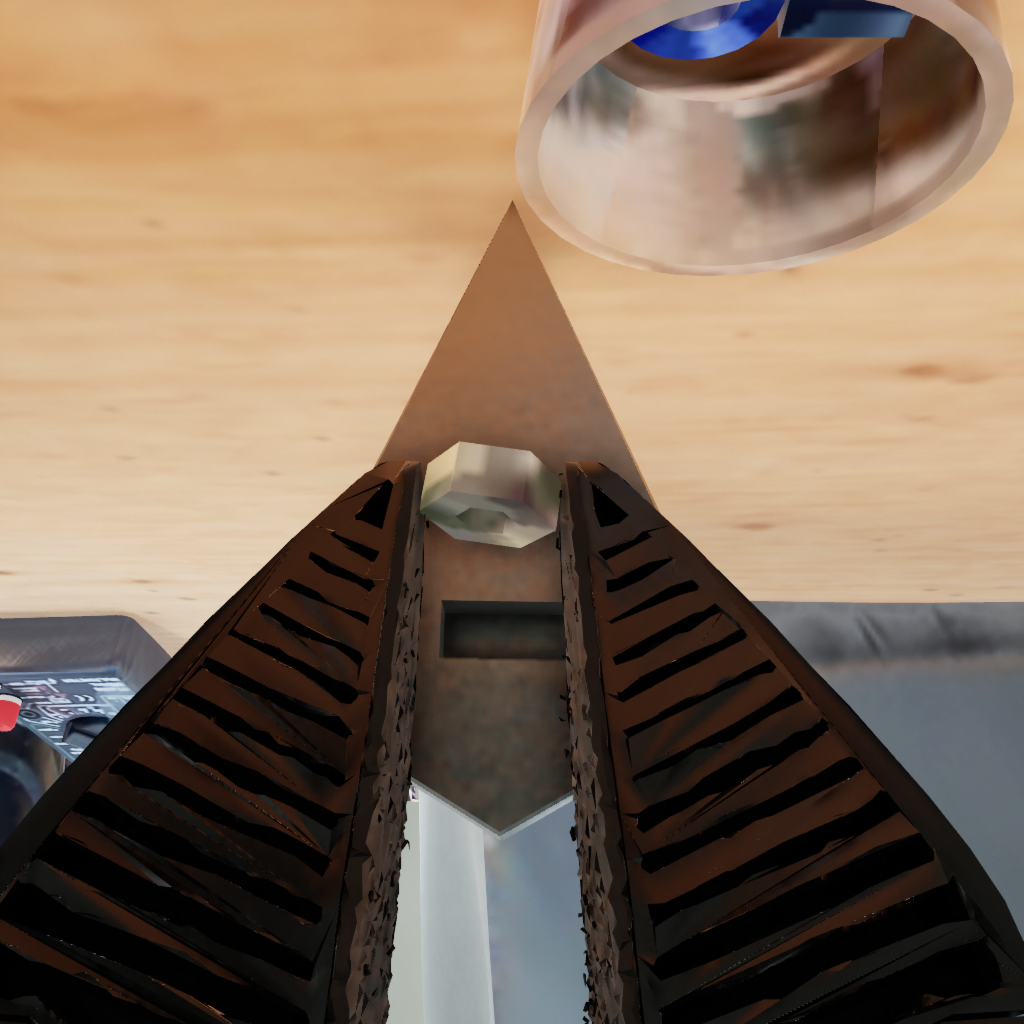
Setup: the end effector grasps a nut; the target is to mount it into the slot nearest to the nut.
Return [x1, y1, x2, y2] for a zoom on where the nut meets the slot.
[340, 450, 680, 790]
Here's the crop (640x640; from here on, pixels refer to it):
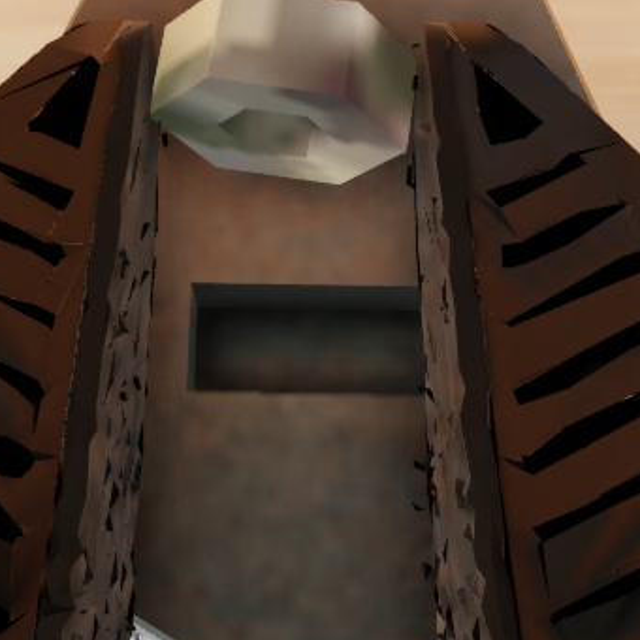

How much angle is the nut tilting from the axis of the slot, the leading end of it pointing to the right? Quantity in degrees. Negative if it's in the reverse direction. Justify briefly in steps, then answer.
Leading end at (285, 132)
10 mm back along its center line: (283, 50)
If it were straight, that would be at (280, 69)
The difference has a component of 3.0 px to the right
At about 20.77 px/mm, that's 3.0 / 20.77 = 0.1 mm
Its rear end leans asin(0.1 / 10) = 1° that way, so its leading end points to the left
Answer: -1

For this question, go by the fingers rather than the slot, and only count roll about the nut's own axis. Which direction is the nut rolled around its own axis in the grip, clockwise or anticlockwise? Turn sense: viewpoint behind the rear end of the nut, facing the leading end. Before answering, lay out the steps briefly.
Across its leading end, its midline runs from (207, 121) to (362, 143)
Square in the fingers, that would run from (206, 131) to (363, 132)
So it's rolled about 8° clockwise
Answer: Clockwise

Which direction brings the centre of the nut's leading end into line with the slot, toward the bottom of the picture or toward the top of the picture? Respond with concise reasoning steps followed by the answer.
Leading end at (285, 132), slot at (308, 338)
Gap along the axis ≈ 23.4 mm
Pushed straight in, it lands at (292, 244)
Its miss has a component of 93.9 px toward the top of the picture
Scale that way ≈ 15.59 px/mm
Offset = 93.9 / 15.59 = 6.0 mm
Answer: Down

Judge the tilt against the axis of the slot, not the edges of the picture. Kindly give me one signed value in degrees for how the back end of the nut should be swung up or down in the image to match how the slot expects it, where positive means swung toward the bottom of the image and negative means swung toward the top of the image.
+6°

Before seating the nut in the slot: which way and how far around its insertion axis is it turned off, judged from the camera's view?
clockwise 7°

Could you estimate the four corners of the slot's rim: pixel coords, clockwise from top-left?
(190, 282), (428, 286), (427, 395), (186, 391)
